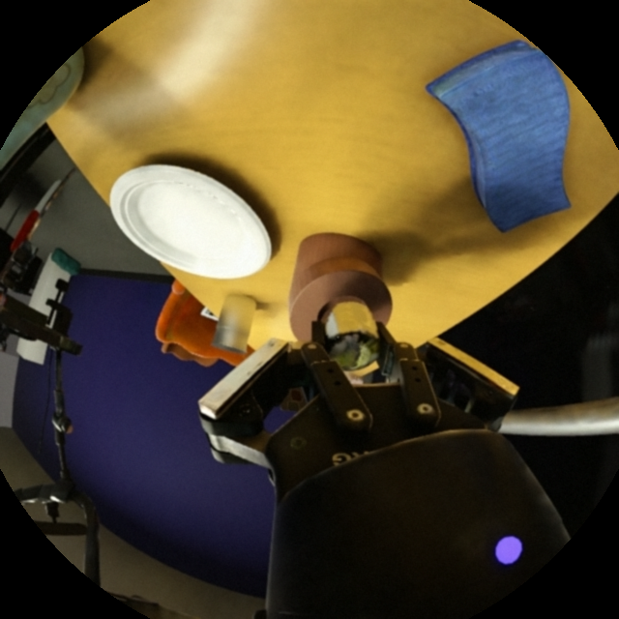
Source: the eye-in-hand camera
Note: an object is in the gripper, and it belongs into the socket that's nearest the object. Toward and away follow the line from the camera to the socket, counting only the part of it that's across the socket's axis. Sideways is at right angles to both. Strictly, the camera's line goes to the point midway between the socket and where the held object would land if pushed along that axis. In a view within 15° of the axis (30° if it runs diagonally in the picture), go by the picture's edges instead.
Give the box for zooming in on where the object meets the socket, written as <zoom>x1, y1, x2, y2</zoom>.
<zoom>280, 240, 430, 390</zoom>
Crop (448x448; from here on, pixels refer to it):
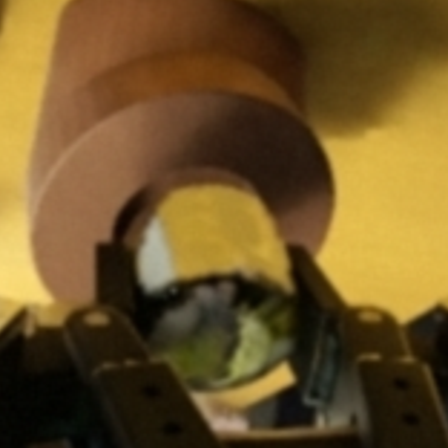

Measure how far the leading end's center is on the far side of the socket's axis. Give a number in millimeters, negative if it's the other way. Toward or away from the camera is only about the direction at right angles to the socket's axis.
-12.0

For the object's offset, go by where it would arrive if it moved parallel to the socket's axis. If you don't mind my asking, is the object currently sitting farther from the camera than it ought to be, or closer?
closer

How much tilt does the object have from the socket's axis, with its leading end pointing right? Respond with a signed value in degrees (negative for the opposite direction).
+8

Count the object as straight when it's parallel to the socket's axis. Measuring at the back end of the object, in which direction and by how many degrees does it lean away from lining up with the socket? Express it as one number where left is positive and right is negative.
+8°

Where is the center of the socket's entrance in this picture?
(188, 233)

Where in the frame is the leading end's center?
(202, 249)

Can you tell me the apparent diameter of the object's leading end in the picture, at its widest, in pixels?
159

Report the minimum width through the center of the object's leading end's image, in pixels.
120

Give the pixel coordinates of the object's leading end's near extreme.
(180, 187)

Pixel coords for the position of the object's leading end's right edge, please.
(279, 228)

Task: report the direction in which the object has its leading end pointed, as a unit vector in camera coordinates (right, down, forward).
[0.03, -0.61, 0.80]

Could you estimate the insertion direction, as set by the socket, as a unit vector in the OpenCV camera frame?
[-0.11, -0.60, 0.79]

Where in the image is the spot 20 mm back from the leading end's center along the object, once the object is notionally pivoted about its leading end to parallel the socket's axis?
(222, 307)

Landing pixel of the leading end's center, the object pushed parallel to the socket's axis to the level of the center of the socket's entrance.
(183, 199)
